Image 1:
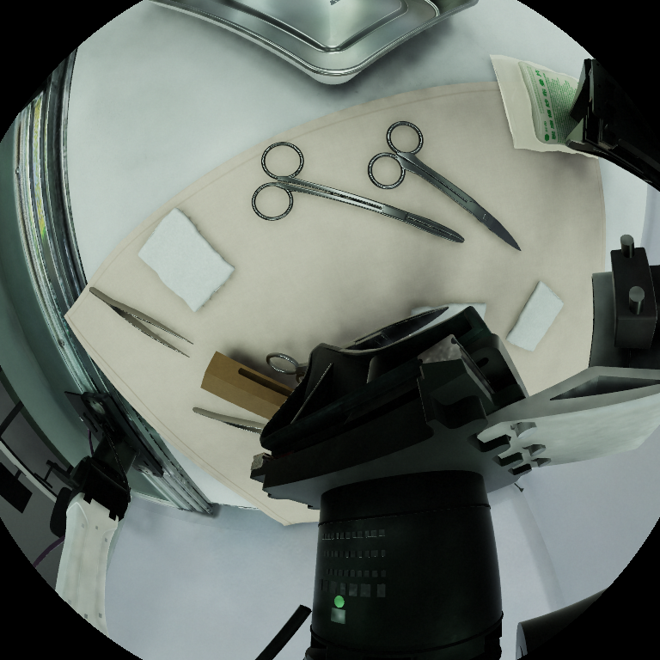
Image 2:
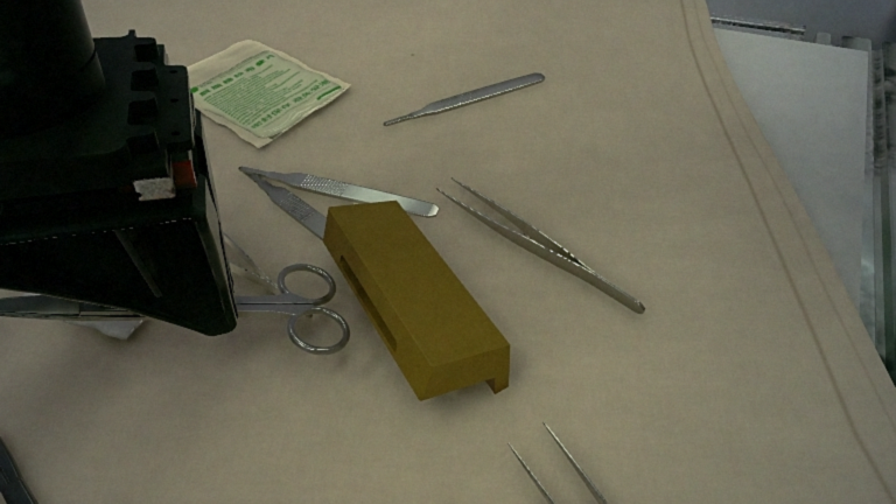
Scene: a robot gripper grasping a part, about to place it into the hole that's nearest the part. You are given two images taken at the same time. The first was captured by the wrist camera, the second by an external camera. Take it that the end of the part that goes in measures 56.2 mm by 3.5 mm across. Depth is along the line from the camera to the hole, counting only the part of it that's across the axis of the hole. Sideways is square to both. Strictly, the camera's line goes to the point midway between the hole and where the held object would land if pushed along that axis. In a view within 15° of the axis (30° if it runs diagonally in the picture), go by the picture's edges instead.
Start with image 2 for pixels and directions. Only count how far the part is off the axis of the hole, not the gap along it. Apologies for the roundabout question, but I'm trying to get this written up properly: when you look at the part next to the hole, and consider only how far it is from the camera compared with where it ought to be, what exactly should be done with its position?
Move it closer to the camera

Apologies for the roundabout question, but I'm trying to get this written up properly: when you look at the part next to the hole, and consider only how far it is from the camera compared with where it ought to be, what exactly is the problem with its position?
It's too far from the camera

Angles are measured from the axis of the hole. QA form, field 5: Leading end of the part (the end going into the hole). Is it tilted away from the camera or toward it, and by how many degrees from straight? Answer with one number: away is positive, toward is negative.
-3°

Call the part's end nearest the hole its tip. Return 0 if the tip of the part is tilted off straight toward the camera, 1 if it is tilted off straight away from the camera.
0

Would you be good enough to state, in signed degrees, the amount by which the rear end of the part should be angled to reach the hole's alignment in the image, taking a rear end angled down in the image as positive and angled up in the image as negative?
+11°

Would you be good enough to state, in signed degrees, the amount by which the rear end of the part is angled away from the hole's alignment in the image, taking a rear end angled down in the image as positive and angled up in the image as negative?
-11°

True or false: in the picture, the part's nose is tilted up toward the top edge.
False
